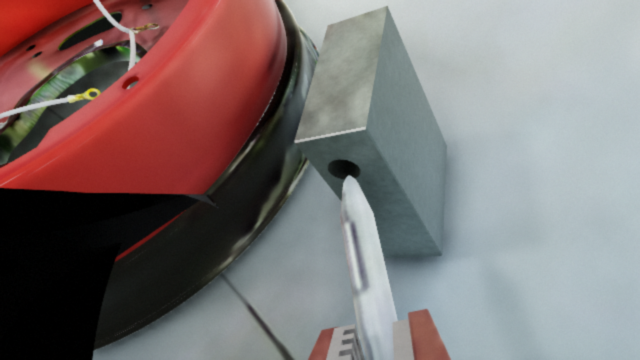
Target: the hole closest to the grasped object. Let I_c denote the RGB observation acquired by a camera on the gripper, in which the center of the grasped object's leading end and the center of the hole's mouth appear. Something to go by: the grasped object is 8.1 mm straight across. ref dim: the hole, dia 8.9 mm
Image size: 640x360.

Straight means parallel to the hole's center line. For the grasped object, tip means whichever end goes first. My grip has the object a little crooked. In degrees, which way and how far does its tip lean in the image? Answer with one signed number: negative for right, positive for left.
15.8°
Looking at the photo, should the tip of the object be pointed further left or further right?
It should be pointed further right.
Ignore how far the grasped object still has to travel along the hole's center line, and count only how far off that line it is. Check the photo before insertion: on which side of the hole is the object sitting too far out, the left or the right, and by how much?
The right, 1.6 mm
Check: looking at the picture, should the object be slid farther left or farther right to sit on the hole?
Farther left
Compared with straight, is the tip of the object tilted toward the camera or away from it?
The tip is tilted 9.7° away from the camera.
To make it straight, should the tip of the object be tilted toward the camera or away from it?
The tip should be tilted 9.7° toward the camera.
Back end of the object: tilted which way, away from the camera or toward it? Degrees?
Toward the camera, 9.7°
